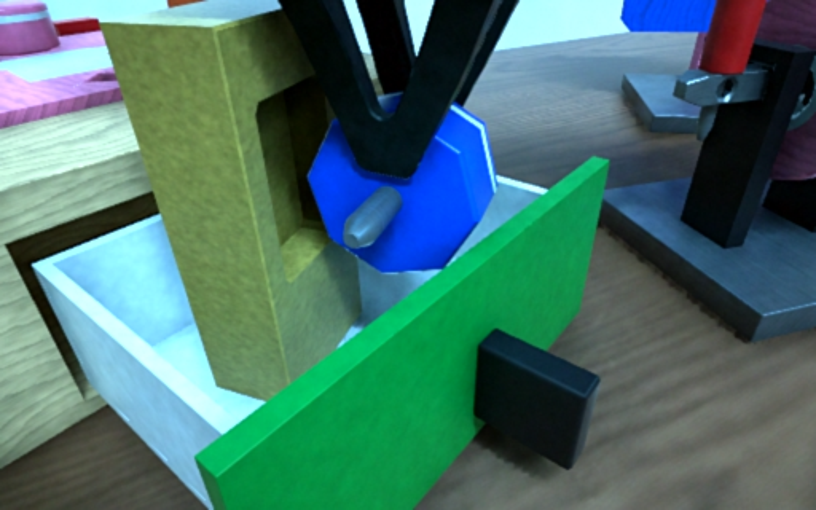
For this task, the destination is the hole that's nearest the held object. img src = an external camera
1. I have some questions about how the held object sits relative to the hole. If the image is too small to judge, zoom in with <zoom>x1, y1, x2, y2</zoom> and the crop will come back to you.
<zoom>80, 0, 520, 440</zoom>
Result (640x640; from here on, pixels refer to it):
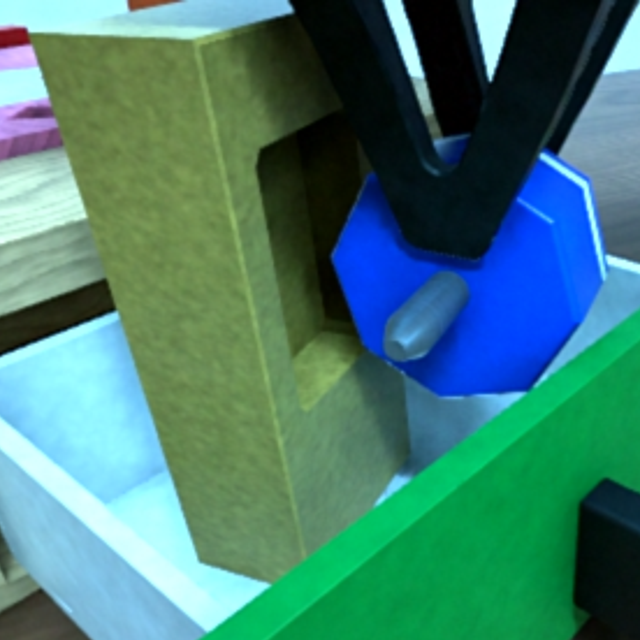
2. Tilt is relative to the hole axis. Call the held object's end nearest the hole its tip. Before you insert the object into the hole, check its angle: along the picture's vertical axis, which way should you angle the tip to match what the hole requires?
Up
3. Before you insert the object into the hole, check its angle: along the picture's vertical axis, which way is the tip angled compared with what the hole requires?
Down
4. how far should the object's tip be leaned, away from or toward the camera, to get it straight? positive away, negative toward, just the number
-6°
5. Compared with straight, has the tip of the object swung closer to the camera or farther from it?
farther
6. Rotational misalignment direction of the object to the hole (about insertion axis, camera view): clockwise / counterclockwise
clockwise
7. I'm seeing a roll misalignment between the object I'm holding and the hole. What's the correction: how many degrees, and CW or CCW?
2° CCW
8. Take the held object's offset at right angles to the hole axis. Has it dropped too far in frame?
Yes
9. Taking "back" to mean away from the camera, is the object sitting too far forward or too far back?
too far back
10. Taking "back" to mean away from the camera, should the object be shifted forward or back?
forward
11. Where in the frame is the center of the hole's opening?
(327, 261)
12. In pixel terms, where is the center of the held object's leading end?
(374, 279)
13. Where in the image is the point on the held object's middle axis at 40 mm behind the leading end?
(564, 250)
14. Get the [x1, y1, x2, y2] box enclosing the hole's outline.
[252, 102, 378, 417]
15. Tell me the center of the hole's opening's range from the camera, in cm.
14.2 cm
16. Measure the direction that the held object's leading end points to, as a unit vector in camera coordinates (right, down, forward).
[-0.90, 0.08, 0.42]
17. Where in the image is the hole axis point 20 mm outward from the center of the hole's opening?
(426, 275)
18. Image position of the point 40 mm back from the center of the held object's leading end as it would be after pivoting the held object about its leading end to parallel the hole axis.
(569, 308)
